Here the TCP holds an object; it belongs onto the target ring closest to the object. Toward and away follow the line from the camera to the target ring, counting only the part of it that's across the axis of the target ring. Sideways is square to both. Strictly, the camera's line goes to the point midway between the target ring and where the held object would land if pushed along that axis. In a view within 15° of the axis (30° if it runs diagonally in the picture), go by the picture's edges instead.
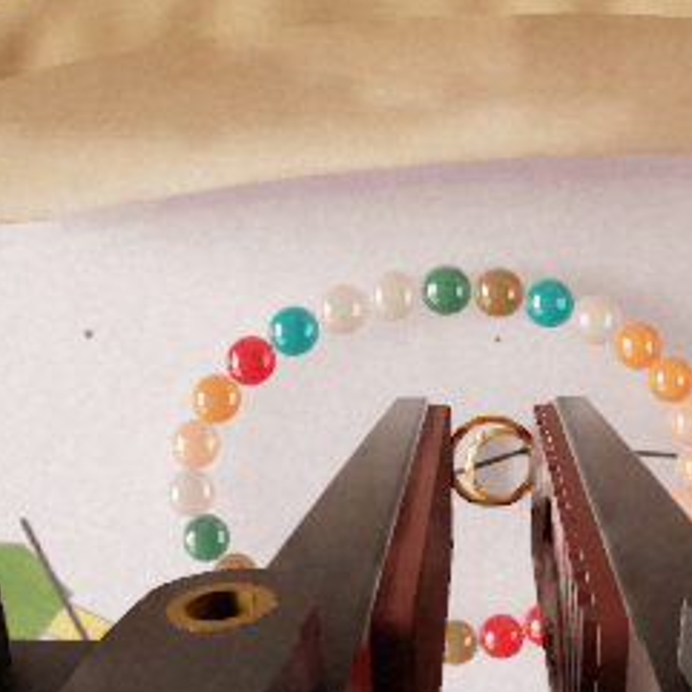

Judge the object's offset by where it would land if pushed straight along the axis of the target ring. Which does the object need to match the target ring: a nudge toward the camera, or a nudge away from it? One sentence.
It needs a nudge away from the camera.
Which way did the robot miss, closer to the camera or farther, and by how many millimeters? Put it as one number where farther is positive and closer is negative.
-8 mm
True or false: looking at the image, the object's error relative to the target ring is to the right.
False
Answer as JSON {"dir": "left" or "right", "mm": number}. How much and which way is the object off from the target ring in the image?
{"dir": "left", "mm": 1}
